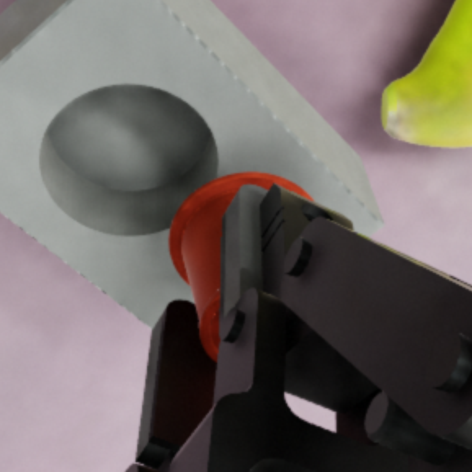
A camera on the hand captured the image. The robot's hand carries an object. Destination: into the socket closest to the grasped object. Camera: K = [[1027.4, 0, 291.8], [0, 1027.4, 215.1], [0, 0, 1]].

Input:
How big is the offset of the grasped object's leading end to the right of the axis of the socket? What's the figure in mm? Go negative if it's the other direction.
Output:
21.7

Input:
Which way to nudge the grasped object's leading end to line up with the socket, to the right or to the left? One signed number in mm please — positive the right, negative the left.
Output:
-21.7

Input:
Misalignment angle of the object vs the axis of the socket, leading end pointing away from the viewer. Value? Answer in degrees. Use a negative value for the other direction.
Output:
0

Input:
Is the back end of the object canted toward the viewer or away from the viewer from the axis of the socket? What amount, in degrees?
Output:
0 deg

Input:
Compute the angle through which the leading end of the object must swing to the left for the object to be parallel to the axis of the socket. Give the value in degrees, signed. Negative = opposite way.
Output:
1

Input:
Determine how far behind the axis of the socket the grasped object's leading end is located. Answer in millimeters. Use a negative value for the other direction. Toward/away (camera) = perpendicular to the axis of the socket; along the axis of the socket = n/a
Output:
14.4

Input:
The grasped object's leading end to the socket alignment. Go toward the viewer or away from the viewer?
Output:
toward

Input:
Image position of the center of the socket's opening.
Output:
[129, 163]

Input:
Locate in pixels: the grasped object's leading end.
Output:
[247, 236]

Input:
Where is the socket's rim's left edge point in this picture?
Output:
[40, 170]

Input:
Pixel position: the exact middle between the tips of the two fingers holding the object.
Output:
[246, 296]

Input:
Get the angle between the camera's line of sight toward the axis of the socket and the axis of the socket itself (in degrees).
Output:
31 deg

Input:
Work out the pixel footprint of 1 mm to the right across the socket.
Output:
5.2

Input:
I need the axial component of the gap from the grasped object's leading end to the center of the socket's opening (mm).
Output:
7.7 mm

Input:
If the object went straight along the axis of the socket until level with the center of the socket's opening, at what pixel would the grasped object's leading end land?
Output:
[243, 215]

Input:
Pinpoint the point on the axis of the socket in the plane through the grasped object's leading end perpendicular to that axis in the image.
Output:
[129, 184]
